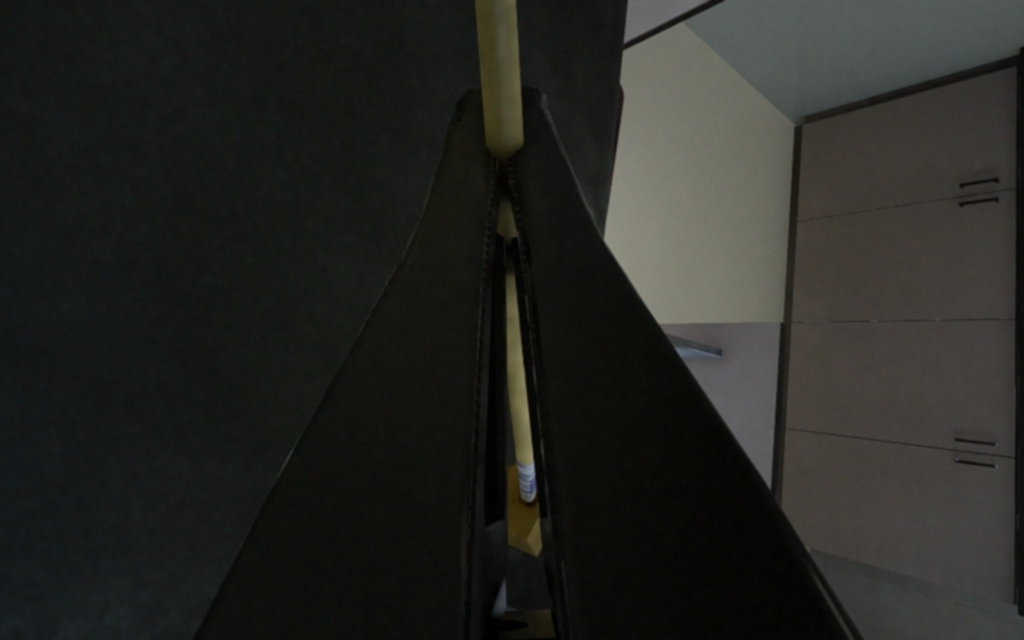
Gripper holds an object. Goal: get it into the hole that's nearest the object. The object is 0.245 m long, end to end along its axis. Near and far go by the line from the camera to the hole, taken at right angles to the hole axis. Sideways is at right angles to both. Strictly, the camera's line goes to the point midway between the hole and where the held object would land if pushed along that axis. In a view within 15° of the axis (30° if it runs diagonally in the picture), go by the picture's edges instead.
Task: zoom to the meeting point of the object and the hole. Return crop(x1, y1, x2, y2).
crop(490, 440, 590, 540)
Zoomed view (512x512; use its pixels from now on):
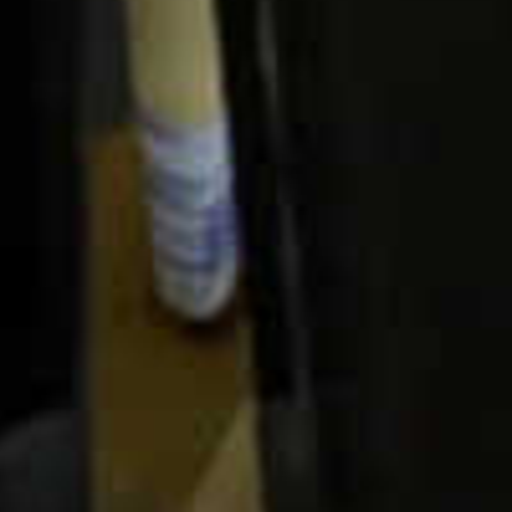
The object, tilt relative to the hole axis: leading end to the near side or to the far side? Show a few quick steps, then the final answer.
Leading end at (195, 280)
50 mm back along its center line: (186, 150)
If it were straight, that would be at (122, 110)
The difference has a component of 61.5 px to the near side
At about 12.5 px/mm, that's 61.5 / 12.5 = 4.9 mm
Its tail end leans asin(4.9 / 50) = 6° that way, so its leading end points to the far side
Final answer: Far side
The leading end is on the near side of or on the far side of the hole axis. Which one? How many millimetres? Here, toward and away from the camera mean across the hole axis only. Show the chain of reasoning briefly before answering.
Leading end at (195, 280), hole at (199, 290)
Gap along the axis ≈ 2.6 mm
Pushed straight in, it lands at (199, 287)
Its miss has a component of 3.1 px to the far side
Scale that way ≈ 10.71 px/mm
Offset = 3.1 / 10.71 = 0.3 mm
Final answer: Far side, 0.3 mm
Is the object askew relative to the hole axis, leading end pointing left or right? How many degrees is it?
Left, 4°
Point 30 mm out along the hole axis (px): (159, 198)
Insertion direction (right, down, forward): [0.14, 0.53, 0.84]
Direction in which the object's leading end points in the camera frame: [0.04, 0.48, 0.88]
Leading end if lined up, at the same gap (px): (196, 283)
